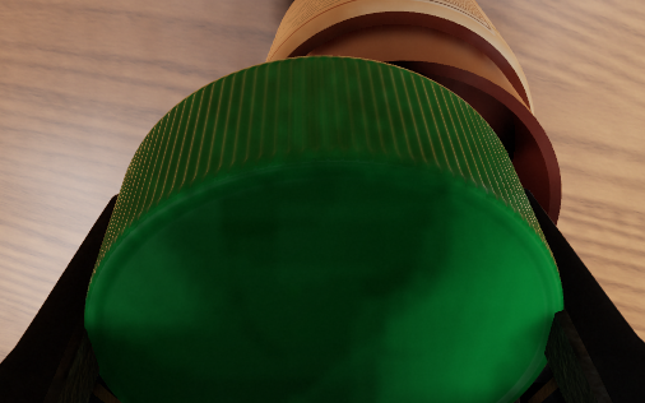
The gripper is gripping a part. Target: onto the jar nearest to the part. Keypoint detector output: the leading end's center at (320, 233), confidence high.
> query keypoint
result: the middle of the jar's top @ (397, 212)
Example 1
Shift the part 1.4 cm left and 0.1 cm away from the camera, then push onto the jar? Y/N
No. That move goes the wrong way. Swing the part's back end 4° left and 7° toward the camera, pivoting on its leading end. Move the part 1.4 cm right and 0.1 cm away from the camera. Then push it straight on.
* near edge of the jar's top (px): (400, 59)
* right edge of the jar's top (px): (561, 211)
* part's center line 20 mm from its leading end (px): (325, 325)
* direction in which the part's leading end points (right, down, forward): [-0.03, -0.59, 0.81]
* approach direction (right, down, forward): [0.05, -0.48, 0.87]
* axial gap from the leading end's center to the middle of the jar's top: 0.8 cm
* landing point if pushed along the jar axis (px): (322, 208)
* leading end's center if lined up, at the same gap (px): (400, 237)
